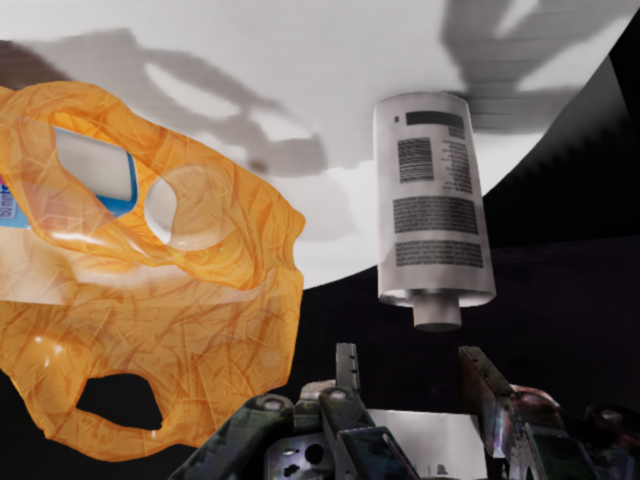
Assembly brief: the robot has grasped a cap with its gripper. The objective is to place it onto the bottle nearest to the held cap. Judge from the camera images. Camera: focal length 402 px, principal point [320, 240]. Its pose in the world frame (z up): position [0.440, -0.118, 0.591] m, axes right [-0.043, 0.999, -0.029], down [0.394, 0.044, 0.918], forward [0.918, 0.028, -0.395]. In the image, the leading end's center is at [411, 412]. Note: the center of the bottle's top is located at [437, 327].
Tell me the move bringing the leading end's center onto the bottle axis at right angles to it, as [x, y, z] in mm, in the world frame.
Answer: [0.7, 12.5, 0.0]
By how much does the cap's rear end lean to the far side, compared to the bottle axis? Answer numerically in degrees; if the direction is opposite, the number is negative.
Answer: -2
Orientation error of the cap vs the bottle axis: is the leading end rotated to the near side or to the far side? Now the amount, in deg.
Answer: Far side, 2°
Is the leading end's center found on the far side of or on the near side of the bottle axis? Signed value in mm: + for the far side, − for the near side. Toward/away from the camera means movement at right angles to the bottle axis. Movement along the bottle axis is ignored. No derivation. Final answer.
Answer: -4.2
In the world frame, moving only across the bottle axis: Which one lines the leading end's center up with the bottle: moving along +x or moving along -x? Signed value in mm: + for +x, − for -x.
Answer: +0.7
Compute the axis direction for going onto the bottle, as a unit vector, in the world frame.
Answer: [0.00, 0.00, -1.00]
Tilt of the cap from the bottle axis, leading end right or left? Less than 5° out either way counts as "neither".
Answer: neither
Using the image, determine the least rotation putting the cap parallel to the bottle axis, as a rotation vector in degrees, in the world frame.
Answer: [-1, 1, 0]
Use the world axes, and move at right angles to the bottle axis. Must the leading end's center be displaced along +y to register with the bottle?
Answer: Yes
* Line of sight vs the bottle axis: 79°
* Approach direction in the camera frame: [0.03, -0.92, 0.40]
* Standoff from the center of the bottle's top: 31.3 mm
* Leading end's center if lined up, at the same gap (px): [445, 413]
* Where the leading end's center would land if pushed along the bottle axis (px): [407, 325]
